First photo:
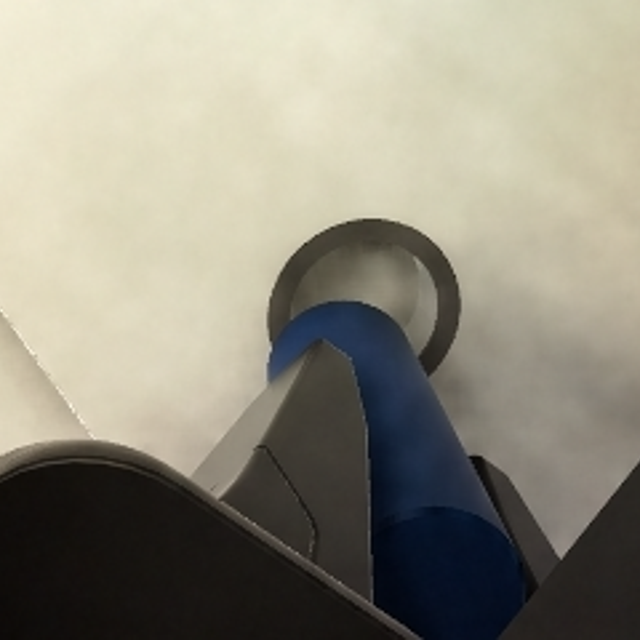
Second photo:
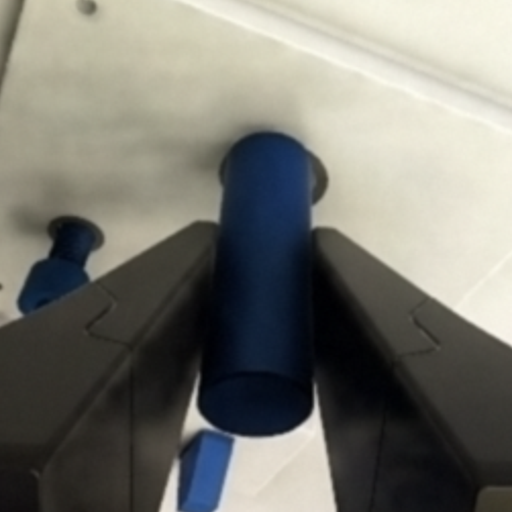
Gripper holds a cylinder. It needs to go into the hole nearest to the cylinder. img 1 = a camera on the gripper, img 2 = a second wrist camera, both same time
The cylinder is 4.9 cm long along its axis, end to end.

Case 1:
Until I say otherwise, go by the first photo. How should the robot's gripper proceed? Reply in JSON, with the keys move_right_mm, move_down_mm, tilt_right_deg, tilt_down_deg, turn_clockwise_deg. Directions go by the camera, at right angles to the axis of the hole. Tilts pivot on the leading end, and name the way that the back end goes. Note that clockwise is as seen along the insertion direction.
{"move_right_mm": 3.1, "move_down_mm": -5.6, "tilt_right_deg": 4, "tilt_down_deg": 0, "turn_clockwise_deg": 0}
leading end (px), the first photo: (340, 368)
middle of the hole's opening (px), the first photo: (365, 314)
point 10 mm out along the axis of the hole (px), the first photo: (387, 346)
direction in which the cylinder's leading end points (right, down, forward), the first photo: [-0.11, -0.25, 0.96]
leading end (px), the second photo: (268, 161)
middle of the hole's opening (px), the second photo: (273, 178)
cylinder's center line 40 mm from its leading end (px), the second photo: (258, 348)
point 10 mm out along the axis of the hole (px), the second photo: (268, 218)
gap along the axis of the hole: 1.5 mm
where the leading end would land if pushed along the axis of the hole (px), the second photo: (269, 156)
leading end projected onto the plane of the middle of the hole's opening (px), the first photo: (337, 363)
